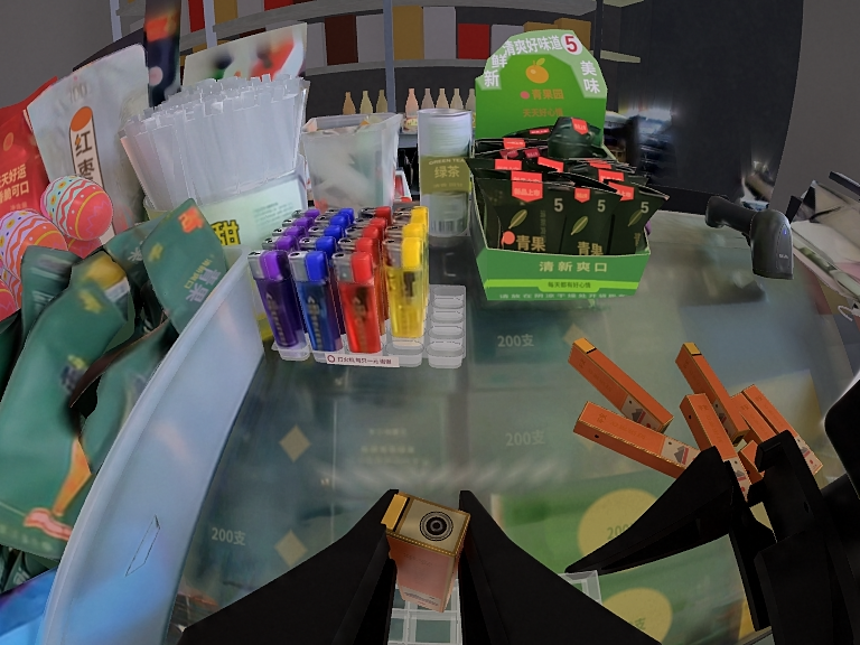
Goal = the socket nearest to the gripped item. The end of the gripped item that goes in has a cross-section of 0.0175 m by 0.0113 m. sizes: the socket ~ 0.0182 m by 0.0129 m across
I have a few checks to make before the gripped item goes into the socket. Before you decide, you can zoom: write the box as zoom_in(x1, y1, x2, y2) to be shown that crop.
zoom_in(360, 520, 480, 640)
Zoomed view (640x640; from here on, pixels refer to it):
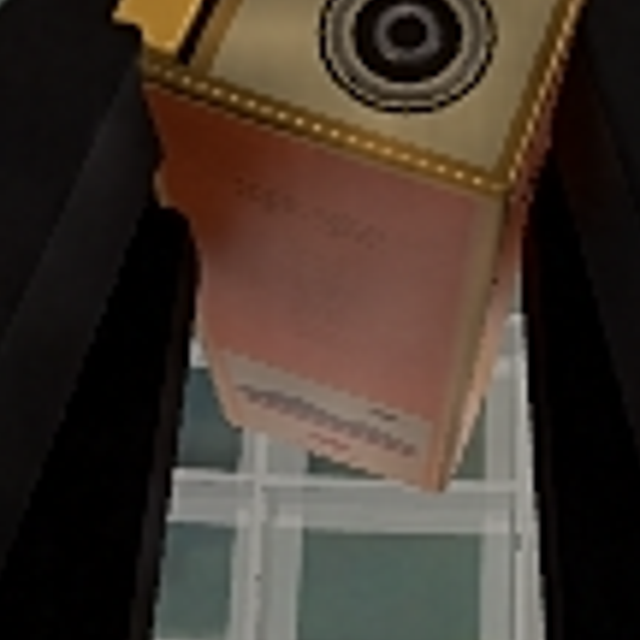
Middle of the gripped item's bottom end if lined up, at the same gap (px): (394,398)

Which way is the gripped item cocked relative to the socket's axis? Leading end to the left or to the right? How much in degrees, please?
Left, 1 deg
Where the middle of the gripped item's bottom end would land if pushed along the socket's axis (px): (359,397)
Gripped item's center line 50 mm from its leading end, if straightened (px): (339,201)

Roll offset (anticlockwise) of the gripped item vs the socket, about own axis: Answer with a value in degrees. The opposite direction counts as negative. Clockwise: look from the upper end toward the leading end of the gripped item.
-19

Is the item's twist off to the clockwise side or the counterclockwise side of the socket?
clockwise
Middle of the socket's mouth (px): (394,401)
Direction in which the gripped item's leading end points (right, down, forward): [0.00, 0.78, 0.63]
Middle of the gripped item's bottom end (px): (359,395)

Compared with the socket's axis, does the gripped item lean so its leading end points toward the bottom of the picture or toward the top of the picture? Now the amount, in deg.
Up, 1 deg

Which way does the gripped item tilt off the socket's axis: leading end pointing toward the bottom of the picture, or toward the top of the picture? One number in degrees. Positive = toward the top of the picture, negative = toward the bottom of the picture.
+1

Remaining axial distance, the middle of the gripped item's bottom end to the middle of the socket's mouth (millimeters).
Hard to tell from nearly end-on: roughly 0 to 7 mm. A side view would help.
